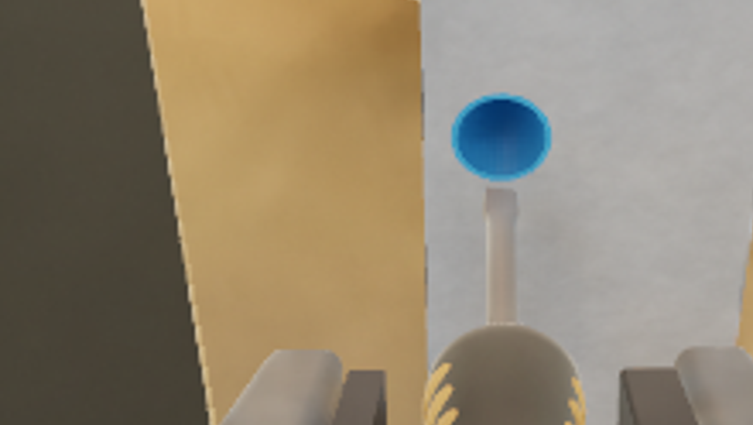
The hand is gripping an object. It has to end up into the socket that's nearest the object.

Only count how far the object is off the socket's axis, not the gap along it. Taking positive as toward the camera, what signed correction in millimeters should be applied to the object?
-2.0 mm

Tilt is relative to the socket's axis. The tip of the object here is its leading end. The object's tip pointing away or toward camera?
away

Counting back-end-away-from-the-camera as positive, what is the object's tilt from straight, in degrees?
-11.5 degrees
